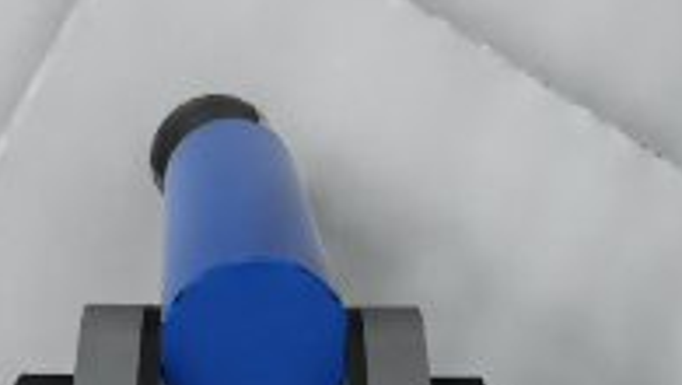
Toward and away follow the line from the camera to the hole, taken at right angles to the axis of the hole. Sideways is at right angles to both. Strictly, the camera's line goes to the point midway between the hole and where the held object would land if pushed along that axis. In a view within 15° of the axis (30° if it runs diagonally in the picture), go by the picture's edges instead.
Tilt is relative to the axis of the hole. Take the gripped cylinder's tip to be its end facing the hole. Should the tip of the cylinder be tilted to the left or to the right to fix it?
The tip should be tilted to the left.
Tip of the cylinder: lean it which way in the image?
Left
